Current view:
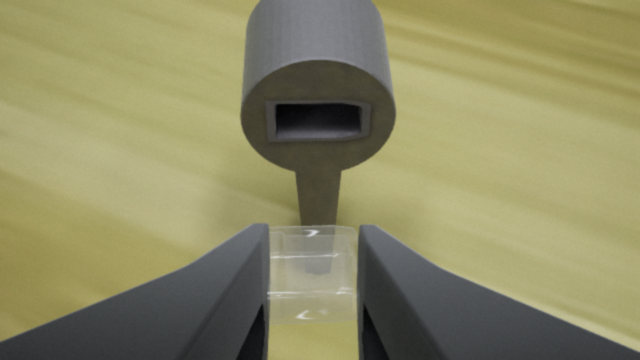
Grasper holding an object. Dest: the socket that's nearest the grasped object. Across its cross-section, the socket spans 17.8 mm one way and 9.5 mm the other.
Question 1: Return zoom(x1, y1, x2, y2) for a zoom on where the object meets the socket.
zoom(200, 30, 500, 330)
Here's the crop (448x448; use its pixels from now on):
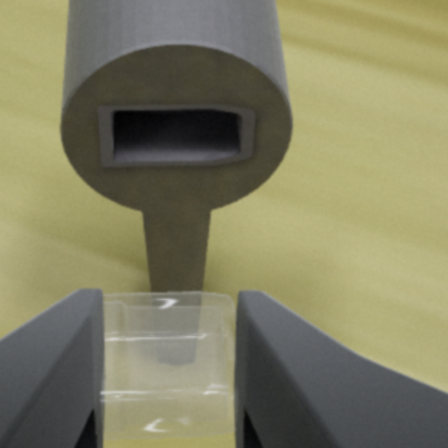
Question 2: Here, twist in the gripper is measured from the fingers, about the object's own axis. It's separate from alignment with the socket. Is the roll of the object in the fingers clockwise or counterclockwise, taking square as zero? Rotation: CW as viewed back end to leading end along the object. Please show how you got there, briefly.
Across its leading end, its midline runs from [101, 311] to [232, 307]
Square in the fingers, that would run from [101, 309] to [232, 309]
So it's rolled about 2° counterclockwise
So: counterclockwise
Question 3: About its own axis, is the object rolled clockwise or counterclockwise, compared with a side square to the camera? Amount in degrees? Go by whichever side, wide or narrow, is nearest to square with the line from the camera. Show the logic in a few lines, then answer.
Across its leading end, its midline runs from [101, 311] to [232, 307]
Square to the camera, that would run from [101, 310] to [232, 308]
So it's rolled about 2° counterclockwise
So: counterclockwise, 2°
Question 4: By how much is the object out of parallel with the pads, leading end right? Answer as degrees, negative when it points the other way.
-1
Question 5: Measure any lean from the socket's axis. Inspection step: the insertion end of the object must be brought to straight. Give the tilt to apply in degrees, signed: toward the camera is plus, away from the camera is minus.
5°
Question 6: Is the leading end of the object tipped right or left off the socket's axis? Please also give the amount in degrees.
right, 1°
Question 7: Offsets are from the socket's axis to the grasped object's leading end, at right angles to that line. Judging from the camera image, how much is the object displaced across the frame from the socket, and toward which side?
1.9 mm toward the left
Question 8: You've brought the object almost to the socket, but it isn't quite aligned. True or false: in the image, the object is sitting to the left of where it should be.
True
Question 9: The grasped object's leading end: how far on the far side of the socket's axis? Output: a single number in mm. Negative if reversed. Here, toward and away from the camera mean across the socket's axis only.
-0.7
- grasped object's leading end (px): [167, 309]
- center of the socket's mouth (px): [176, 135]
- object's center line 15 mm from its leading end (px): [167, 409]
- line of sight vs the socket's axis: 42°
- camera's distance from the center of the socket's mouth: 15.6 cm
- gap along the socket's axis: 31.2 mm
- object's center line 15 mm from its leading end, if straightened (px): [169, 416]
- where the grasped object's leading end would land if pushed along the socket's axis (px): [162, 132]
